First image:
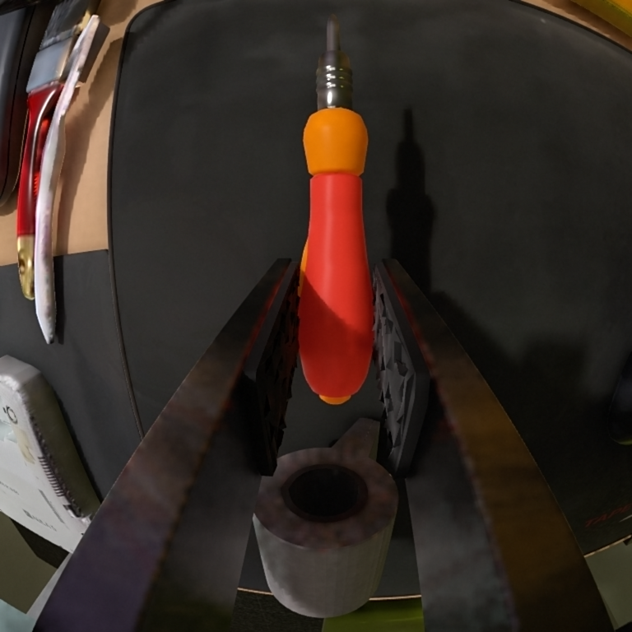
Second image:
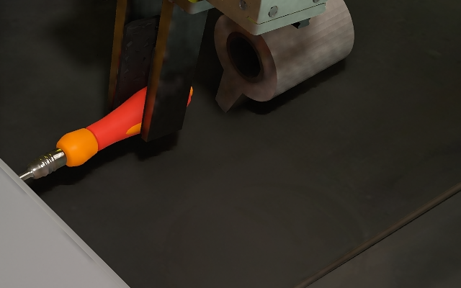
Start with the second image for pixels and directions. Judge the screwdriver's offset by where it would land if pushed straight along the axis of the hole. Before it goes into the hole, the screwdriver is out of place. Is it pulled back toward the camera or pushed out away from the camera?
Pushed out
